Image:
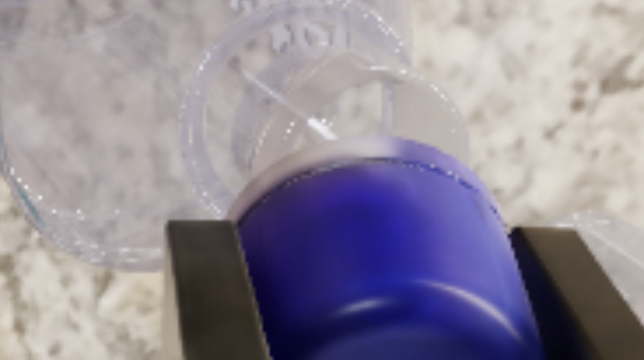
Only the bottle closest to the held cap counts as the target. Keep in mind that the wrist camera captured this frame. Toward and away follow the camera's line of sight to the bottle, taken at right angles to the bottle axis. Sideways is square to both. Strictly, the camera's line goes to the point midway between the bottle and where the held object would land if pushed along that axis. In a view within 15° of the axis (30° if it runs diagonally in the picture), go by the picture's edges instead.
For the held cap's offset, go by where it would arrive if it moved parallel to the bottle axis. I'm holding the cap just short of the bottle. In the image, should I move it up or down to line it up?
up

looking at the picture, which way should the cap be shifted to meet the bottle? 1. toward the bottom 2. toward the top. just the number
2

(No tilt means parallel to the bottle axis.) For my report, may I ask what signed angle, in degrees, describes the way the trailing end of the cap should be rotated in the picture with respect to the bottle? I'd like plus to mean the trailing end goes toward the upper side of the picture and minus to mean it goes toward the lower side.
+24.5°

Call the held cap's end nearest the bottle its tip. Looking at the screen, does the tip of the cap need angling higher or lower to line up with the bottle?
Lower

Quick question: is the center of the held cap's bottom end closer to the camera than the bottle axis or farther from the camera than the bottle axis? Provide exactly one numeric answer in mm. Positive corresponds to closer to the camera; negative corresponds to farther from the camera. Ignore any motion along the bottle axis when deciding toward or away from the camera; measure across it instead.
2.3

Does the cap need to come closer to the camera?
No.

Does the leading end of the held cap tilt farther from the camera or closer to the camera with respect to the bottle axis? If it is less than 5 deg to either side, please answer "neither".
neither

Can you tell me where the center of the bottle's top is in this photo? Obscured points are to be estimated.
[373, 173]

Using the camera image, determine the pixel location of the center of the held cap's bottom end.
[359, 249]

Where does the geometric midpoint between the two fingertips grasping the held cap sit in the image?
[361, 312]

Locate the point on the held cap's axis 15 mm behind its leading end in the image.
[381, 352]

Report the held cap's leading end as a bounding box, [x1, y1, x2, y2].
[216, 133, 504, 355]

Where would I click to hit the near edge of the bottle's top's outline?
[297, 111]

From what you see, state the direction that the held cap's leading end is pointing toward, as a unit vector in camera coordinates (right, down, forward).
[0.00, -0.45, 0.89]

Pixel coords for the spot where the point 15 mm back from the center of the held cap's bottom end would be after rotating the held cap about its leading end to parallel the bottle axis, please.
[429, 309]
